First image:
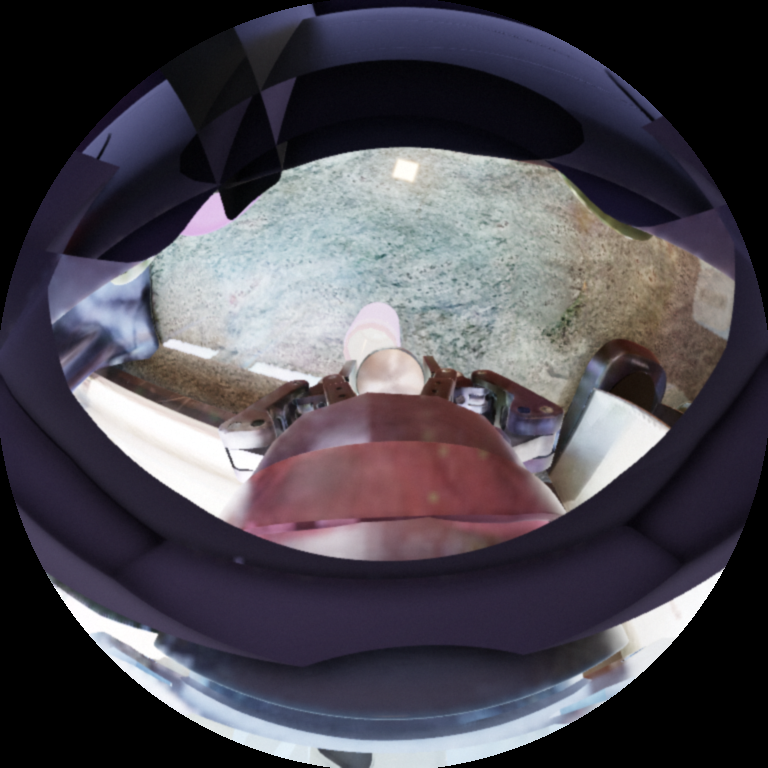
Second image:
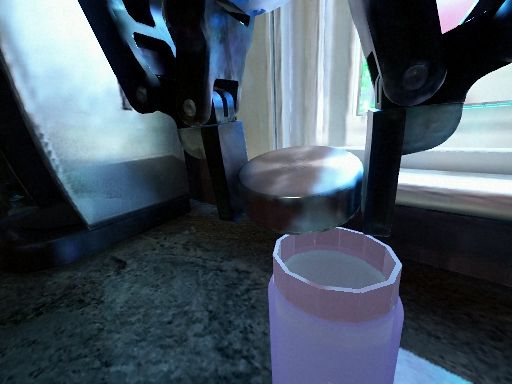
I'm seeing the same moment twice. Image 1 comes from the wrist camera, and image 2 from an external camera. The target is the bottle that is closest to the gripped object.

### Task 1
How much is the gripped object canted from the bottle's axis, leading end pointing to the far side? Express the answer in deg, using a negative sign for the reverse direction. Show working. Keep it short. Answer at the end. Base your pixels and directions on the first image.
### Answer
If it were straight, the gripped object would be seen about 26° from end-on
It's seen about 11° from end-on
Its back end leans 26 - 11 = 15° to the near side, so its leading end points to the far side
So: 15
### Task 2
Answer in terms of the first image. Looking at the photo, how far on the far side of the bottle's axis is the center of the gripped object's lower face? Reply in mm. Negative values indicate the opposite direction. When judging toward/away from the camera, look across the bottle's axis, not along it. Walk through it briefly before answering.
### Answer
The first image: leading end at (390, 378), bottle at (370, 352)
The second image: leading end at (298, 197), bottle at (331, 250)
Let g be the gap along the axis, d the offset away from the first image's camera, and s the offset to the right in the first image
s ≈ 16.2 mm
In the first image it looks 13.7 mm out along the axis: 0.36 g + 0.93 d - 0.11 s = 13.7
In the second image it looks 18.6 mm out along the axis: 0.86 g + 0.49 d + 0.11 s = 18.6
Solving: g = 12.9 mm, d = 11.6 mm
So: 11.6
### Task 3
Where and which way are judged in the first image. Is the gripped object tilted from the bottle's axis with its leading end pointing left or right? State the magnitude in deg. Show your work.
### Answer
Leading end at (390, 378)
10 mm back along its center line: (390, 381)
If it were straight, that would be at (390, 385)
The difference has a component of 0.5 px left
At about 1.55 px/mm, that's 0.5 / 1.55 = 0.3 mm
Its back end leans asin(0.3 / 10) = 2° that way, so its leading end points right
So: 2° right
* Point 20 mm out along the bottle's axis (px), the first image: (367, 363)
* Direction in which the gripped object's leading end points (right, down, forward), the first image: [0.04, -0.21, 0.98]
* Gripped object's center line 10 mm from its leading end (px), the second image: (296, 175)
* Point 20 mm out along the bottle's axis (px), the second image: (334, 192)
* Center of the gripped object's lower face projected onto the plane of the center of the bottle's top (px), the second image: (298, 227)
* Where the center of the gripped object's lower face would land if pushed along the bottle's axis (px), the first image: (391, 370)
